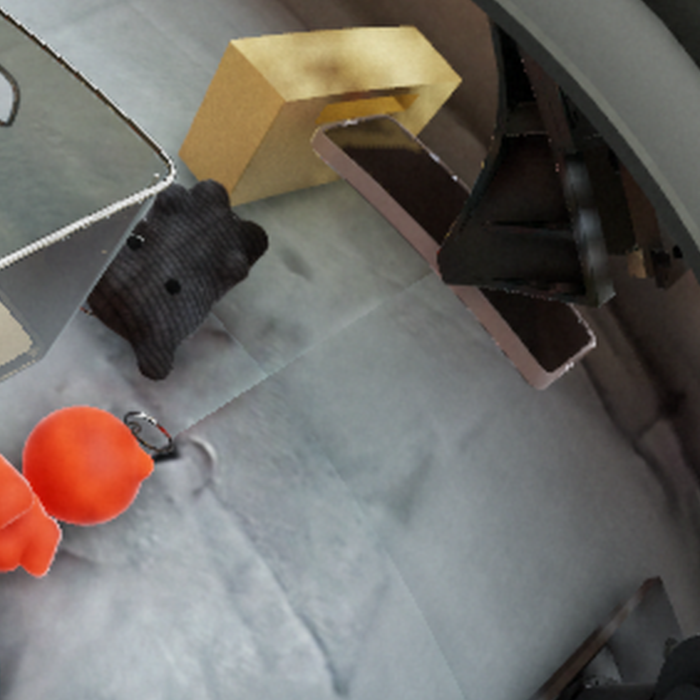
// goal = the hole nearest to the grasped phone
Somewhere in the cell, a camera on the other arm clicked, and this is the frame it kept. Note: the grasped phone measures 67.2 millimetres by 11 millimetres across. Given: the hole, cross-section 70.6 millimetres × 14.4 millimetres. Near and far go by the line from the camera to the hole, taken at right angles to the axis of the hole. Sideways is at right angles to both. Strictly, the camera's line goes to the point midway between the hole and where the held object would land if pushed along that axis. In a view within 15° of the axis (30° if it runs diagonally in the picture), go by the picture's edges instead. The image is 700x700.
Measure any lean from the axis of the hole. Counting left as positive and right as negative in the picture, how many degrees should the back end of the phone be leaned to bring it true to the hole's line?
10.8°
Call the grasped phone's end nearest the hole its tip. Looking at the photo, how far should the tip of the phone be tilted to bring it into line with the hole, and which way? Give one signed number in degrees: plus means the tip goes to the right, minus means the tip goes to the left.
10.8°
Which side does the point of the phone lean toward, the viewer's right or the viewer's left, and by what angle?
The viewer's left, 10.8°
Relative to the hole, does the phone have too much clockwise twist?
Yes.
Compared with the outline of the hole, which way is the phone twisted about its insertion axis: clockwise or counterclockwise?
It's twisted clockwise.
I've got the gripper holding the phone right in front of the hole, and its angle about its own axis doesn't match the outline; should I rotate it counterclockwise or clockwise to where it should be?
Rotate it 6.3° counterclockwise.
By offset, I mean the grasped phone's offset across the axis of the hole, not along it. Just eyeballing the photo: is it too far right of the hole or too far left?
It's too far left.
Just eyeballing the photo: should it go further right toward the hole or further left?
It should go further right.
